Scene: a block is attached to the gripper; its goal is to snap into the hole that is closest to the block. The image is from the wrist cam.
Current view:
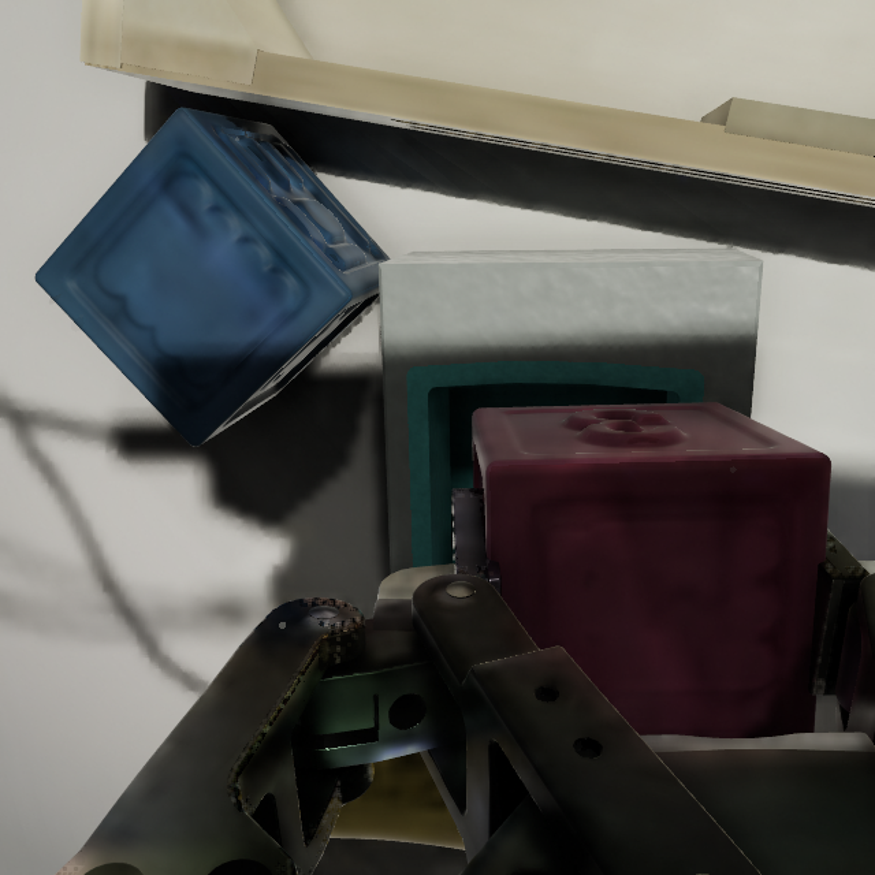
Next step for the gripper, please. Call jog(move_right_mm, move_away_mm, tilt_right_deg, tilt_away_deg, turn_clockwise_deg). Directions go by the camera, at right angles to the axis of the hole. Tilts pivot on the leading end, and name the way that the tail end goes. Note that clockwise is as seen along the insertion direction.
jog(-10.4, 1.8, -10, 5, 1)
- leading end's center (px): (595, 524)
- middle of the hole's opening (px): (549, 505)
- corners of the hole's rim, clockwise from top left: (427, 381), (681, 385), (667, 624), (433, 610)
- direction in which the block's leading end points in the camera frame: [0.00, -0.19, 0.98]
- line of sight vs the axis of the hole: 20.5°
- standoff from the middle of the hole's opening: 14.7 mm
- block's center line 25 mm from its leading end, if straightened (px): (595, 572)
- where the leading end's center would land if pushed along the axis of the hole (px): (594, 500)
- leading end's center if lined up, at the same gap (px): (546, 528)
